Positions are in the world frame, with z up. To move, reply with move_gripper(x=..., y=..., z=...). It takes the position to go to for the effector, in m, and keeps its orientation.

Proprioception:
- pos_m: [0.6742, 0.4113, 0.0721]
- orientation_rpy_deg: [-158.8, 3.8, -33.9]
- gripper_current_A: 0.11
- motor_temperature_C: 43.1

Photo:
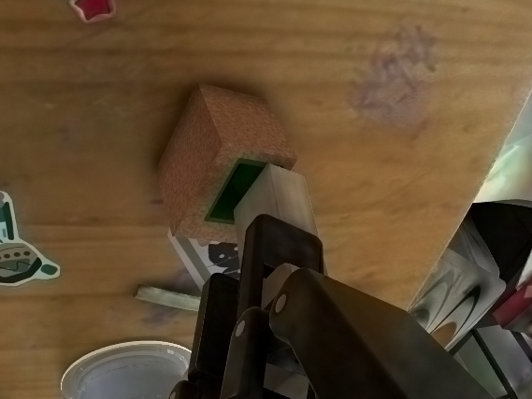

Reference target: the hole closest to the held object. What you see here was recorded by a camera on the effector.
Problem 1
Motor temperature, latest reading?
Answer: 43.1 C
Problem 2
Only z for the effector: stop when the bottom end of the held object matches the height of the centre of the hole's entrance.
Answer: move_gripper(x=0.6742, y=0.4113, z=0.0681)
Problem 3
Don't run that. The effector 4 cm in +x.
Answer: move_gripper(x=0.7142, y=0.4113, z=0.0721)
